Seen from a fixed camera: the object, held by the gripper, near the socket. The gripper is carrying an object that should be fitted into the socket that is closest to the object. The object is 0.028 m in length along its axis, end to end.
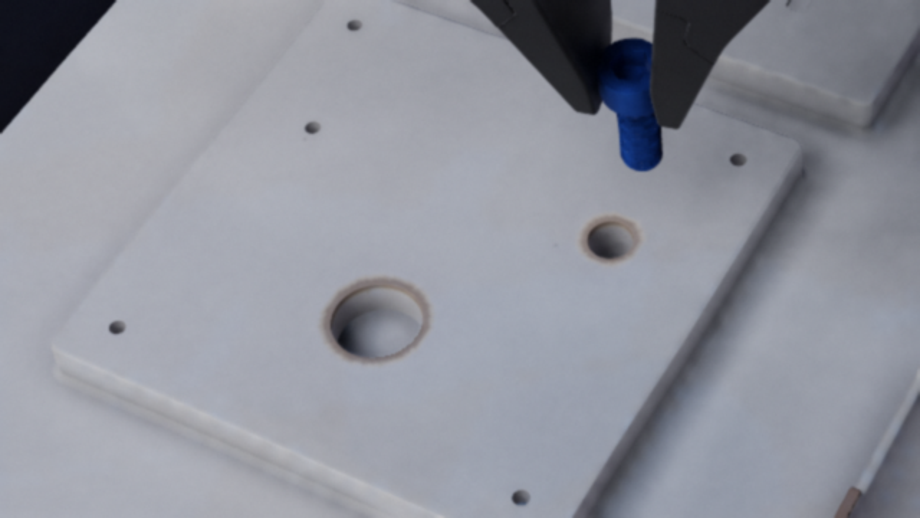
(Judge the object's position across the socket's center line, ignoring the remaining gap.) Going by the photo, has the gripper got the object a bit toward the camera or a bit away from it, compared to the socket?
A bit toward the camera, 2 mm.

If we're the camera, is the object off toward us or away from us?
toward us

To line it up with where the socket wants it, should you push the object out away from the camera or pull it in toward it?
Push out

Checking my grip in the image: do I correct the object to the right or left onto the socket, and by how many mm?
Left, 7 mm

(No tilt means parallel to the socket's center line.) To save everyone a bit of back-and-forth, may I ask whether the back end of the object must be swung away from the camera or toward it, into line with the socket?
Away

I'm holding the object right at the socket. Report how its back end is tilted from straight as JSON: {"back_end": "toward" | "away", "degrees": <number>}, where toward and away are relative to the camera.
{"back_end": "toward", "degrees": 6}

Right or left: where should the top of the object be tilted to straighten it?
right
